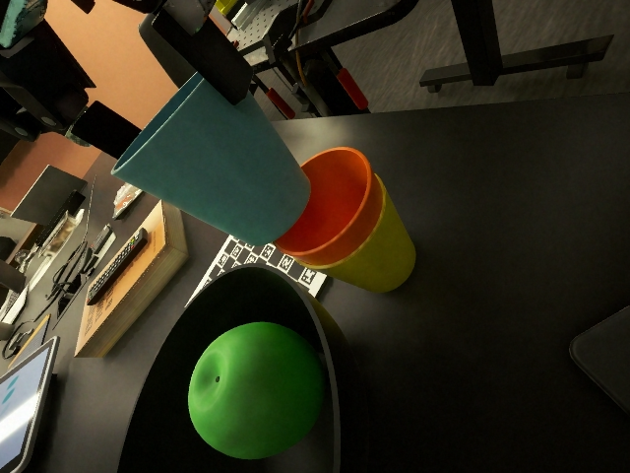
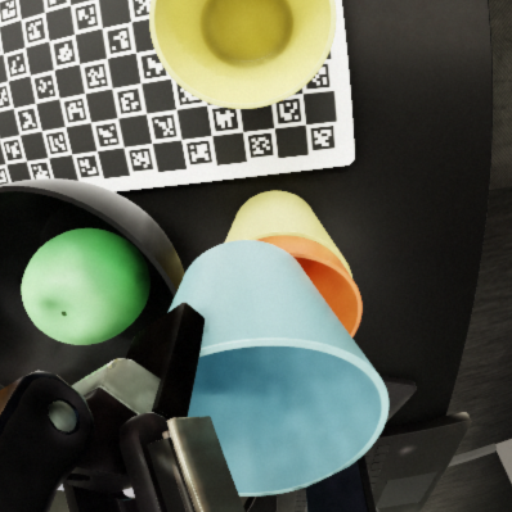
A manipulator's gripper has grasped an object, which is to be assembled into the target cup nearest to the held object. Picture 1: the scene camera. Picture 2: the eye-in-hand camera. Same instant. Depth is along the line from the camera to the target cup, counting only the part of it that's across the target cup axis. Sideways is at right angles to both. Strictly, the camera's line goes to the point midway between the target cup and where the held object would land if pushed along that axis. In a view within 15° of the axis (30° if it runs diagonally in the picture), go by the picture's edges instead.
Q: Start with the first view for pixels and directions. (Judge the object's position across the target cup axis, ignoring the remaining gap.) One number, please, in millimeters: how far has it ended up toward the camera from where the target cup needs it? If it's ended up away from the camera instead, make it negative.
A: -16.8 mm
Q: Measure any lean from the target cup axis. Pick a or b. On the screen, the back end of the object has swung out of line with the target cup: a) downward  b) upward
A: b
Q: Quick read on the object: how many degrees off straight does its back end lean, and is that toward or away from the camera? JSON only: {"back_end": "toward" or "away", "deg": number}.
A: {"back_end": "away", "deg": 4}
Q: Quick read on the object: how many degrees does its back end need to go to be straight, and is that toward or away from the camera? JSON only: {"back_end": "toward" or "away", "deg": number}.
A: {"back_end": "toward", "deg": 4}
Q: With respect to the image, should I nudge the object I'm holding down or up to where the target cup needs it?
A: up
